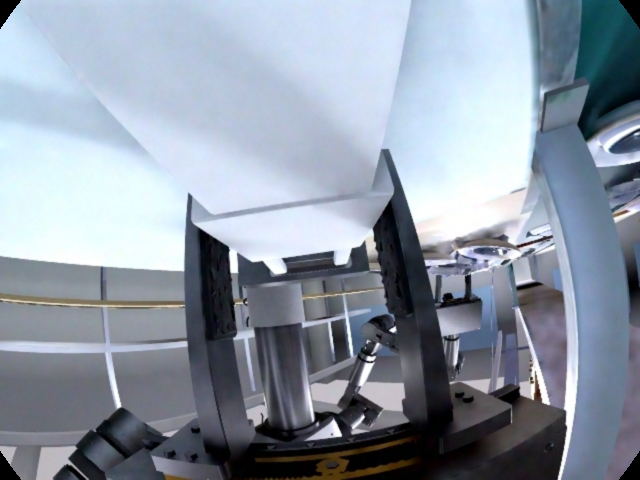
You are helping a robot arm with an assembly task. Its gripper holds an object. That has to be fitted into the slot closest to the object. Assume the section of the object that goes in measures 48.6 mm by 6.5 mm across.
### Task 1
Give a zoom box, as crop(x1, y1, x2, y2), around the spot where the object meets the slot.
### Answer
crop(120, 0, 510, 390)
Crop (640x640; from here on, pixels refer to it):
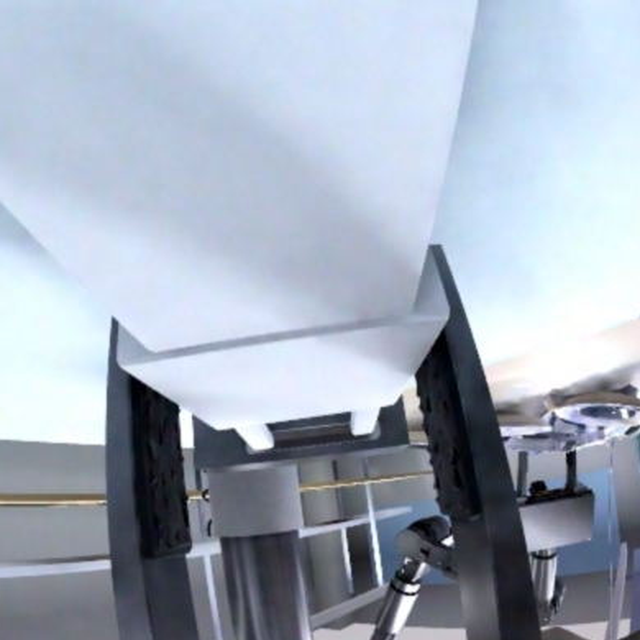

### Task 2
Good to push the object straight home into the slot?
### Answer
No. Tilt the object's tail end 5 deg down in the image, pivoting on its leading end. Then slide it straight in.
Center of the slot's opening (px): (312, 436)
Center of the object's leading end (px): (312, 434)
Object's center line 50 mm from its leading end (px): (299, 396)
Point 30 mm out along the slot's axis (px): (307, 425)

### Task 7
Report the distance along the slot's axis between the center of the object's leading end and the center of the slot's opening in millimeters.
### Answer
Hard to tell from nearly end-on: about 4 to 22 mm. A look from the side would settle it.
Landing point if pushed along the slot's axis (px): (313, 437)
